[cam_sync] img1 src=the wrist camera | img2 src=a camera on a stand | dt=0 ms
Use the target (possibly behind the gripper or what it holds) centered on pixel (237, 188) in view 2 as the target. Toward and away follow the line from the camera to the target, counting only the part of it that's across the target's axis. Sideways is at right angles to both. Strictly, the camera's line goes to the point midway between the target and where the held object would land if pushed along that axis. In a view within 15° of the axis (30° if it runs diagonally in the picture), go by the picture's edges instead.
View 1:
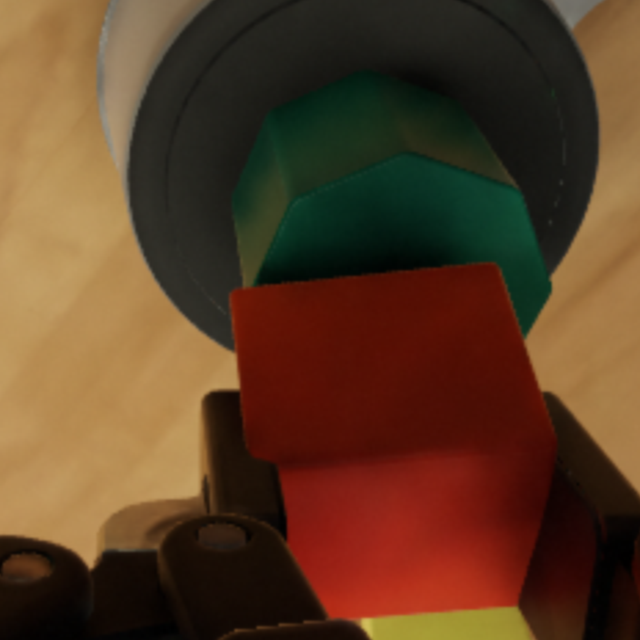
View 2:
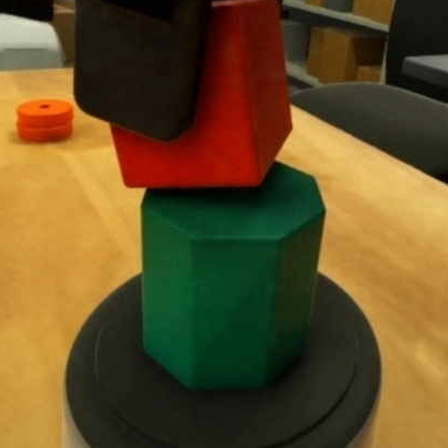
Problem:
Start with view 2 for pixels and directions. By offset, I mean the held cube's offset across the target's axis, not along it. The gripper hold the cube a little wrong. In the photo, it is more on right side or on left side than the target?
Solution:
Left side
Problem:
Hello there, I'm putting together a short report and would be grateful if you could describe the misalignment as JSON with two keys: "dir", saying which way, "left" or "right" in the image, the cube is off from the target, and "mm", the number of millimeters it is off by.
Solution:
{"dir": "left", "mm": 4.4}
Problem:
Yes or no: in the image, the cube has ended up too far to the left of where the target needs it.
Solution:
Yes
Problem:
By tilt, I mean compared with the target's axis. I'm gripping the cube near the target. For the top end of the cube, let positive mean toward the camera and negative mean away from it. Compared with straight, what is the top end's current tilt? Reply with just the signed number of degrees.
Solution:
-5
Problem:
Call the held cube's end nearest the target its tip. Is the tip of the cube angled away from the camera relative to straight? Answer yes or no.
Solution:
no
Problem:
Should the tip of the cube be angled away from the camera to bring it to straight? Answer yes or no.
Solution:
yes
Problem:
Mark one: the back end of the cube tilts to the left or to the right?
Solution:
left
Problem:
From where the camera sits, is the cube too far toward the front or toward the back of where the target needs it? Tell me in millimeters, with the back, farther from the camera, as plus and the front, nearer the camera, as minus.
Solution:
+7.0 mm
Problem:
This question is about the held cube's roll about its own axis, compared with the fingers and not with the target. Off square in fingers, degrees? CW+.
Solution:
-7°
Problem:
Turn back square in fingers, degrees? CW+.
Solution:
+7°
